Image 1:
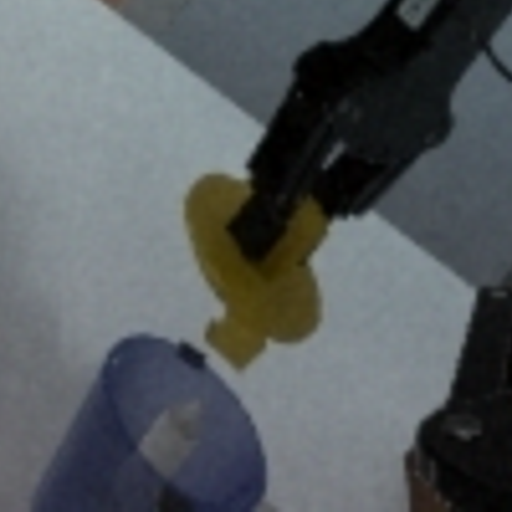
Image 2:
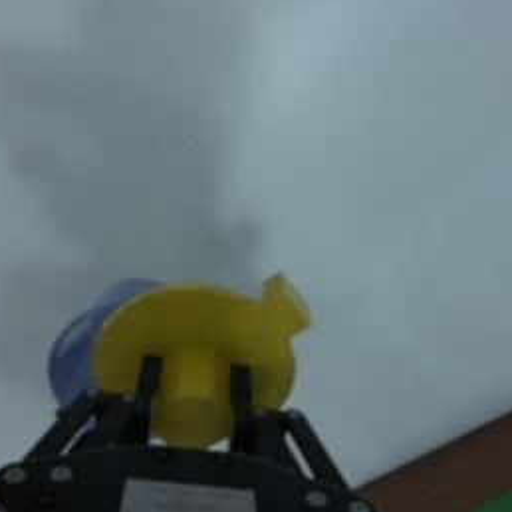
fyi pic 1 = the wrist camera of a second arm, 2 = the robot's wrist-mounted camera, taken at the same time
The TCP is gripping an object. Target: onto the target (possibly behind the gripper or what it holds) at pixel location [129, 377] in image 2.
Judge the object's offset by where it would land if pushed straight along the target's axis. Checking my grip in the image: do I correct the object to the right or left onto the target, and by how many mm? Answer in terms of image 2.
Left, 24.1 mm

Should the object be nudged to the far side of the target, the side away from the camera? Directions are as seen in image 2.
Yes

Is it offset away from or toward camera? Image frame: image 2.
Toward

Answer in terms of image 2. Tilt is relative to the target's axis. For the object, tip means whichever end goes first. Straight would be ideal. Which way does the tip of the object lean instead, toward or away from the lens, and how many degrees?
Toward the lens, 10.4°

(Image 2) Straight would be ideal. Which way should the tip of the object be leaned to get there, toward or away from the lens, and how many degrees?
Away from the lens, 10.4°
